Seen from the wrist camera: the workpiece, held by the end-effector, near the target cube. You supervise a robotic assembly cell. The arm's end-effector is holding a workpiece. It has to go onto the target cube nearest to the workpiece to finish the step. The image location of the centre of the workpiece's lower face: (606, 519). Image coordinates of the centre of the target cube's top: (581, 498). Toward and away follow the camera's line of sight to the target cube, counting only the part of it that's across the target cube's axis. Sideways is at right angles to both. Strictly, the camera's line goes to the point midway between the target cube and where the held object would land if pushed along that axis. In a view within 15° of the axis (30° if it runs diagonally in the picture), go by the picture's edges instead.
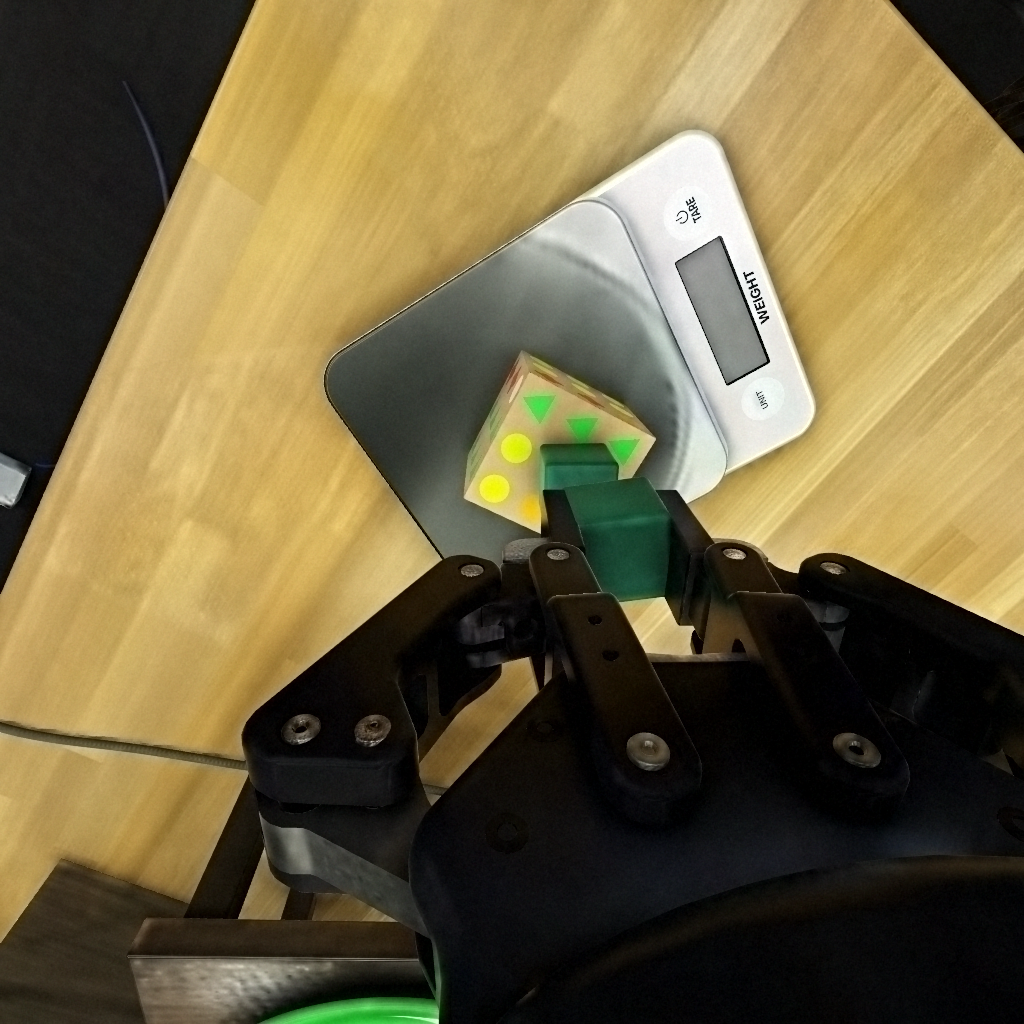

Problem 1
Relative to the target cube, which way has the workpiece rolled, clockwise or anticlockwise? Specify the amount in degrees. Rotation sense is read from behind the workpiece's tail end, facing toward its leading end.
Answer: anticlockwise, 7.6 deg
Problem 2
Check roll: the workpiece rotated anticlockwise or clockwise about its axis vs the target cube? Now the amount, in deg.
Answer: anticlockwise, 7.6 deg
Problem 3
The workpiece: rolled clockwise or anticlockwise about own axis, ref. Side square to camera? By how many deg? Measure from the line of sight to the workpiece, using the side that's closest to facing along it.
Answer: clockwise, 14.6 deg
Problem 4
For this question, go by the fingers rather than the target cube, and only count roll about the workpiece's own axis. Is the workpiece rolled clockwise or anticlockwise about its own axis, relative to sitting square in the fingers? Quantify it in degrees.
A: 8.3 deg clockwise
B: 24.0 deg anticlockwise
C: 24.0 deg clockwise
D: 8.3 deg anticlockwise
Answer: D
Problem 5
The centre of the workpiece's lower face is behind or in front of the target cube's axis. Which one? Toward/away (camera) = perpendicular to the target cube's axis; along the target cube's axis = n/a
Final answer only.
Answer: in front
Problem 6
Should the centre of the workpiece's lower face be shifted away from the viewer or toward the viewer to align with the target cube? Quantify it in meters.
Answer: away, 0.004 m
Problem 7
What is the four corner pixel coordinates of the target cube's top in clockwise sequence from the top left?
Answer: (545, 464), (619, 463), (614, 531), (544, 532)
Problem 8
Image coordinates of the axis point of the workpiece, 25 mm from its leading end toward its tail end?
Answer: (622, 562)
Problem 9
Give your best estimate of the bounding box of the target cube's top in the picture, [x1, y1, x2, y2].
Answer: [544, 463, 619, 532]
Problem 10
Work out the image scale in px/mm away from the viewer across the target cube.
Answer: 2.6
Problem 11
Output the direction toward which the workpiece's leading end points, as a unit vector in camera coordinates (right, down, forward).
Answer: [-0.02, -0.43, 0.90]
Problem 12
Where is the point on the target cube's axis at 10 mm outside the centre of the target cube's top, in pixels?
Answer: (585, 510)
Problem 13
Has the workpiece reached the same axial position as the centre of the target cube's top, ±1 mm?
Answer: no
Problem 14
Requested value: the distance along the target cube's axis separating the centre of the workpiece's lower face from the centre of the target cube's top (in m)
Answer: 0.031 m
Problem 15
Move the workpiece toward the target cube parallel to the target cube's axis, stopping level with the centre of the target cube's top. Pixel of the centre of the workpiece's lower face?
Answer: (589, 482)
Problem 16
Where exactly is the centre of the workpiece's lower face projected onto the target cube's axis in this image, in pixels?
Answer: (596, 537)
